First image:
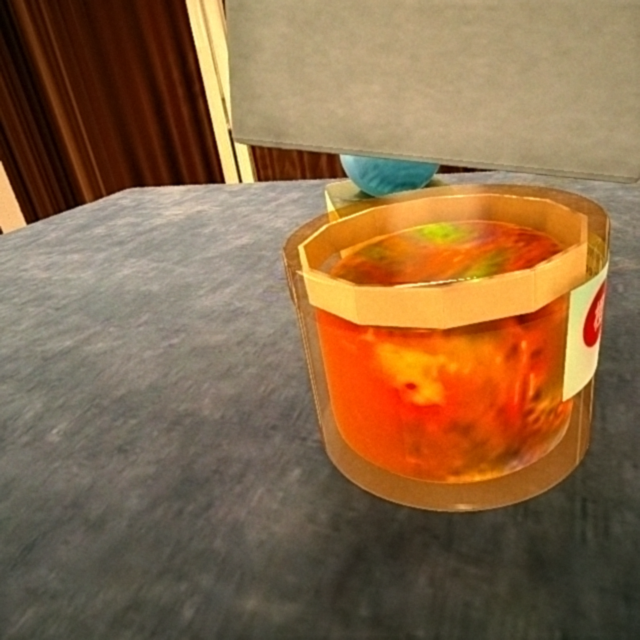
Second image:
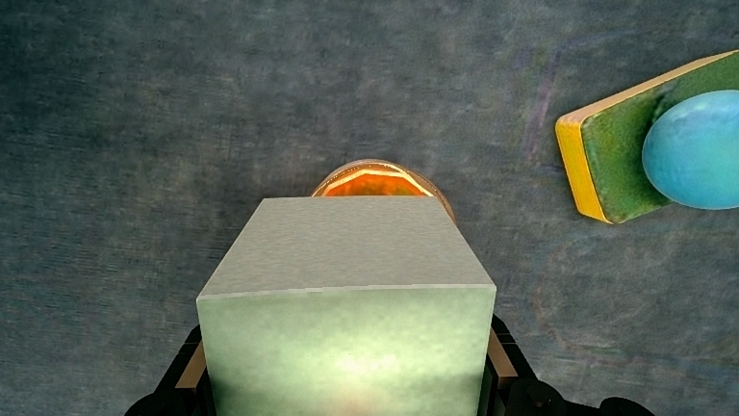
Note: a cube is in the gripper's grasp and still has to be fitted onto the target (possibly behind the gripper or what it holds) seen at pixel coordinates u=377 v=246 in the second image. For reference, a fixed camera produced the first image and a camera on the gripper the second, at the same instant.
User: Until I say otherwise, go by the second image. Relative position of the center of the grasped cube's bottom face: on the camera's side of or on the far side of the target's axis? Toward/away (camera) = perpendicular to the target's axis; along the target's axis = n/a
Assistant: Far side

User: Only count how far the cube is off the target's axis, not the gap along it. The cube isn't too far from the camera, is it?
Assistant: Yes, it is.

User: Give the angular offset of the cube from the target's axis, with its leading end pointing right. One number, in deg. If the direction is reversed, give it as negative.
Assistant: 1

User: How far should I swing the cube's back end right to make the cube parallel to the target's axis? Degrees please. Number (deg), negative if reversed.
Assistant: 1

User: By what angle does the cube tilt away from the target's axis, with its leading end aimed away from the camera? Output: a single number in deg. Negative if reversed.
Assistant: -11
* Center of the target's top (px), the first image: (434, 222)
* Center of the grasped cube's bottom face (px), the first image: (437, 130)
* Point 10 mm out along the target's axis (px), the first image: (431, 186)
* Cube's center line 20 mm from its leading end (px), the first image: (451, 32)
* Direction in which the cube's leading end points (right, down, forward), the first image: [-0.03, 0.87, 0.49]
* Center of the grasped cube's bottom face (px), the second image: (352, 271)
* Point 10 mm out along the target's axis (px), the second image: (378, 251)
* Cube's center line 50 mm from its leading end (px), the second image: (352, 354)
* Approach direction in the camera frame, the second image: [-0.05, -0.17, 0.98]
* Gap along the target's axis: 25.6 mm
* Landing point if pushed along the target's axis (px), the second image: (352, 254)
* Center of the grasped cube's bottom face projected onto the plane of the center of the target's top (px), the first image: (444, 237)
